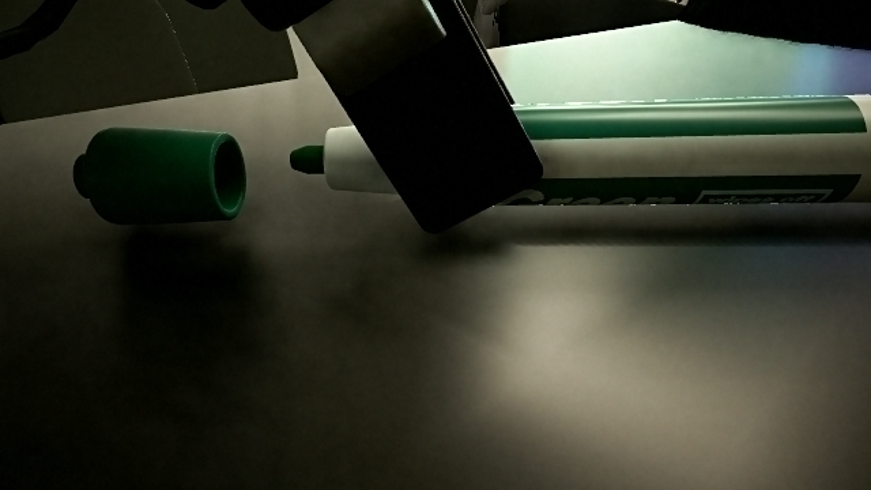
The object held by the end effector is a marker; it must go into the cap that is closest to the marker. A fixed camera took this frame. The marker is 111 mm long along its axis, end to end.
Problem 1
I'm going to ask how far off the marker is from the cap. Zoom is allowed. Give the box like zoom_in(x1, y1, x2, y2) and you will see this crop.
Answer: zoom_in(170, 50, 390, 270)
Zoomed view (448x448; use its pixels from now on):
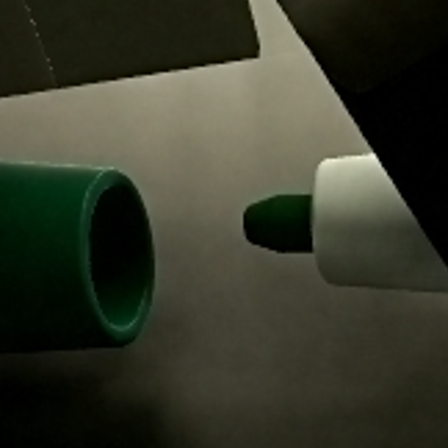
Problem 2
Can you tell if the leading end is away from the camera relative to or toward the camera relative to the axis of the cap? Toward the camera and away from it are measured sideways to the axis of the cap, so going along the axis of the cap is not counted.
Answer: away
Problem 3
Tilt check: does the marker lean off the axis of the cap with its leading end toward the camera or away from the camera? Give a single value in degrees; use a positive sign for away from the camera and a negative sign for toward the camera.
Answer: -0.9
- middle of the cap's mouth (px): (121, 257)
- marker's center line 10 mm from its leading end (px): (357, 222)
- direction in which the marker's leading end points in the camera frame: [-1.00, 0.01, 0.06]
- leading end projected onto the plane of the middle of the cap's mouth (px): (128, 225)
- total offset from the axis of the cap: 0.0033 m
